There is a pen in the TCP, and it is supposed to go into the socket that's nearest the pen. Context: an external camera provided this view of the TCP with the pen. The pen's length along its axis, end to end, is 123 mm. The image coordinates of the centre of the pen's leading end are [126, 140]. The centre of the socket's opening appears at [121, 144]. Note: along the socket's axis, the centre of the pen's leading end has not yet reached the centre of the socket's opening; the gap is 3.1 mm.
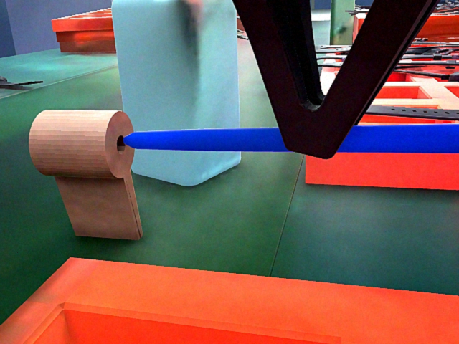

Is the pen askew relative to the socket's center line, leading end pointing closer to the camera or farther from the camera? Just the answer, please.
farther
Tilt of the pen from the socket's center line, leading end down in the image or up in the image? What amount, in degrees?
down, 1 degree
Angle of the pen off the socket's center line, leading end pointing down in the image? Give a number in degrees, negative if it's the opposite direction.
1
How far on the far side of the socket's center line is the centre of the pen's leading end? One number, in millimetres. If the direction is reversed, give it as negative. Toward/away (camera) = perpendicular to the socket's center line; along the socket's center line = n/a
-2.1
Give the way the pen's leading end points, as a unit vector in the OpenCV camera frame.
[-0.86, -0.03, 0.50]
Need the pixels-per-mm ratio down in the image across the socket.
2.5
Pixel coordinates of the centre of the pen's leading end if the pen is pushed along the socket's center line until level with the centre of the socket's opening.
[118, 140]
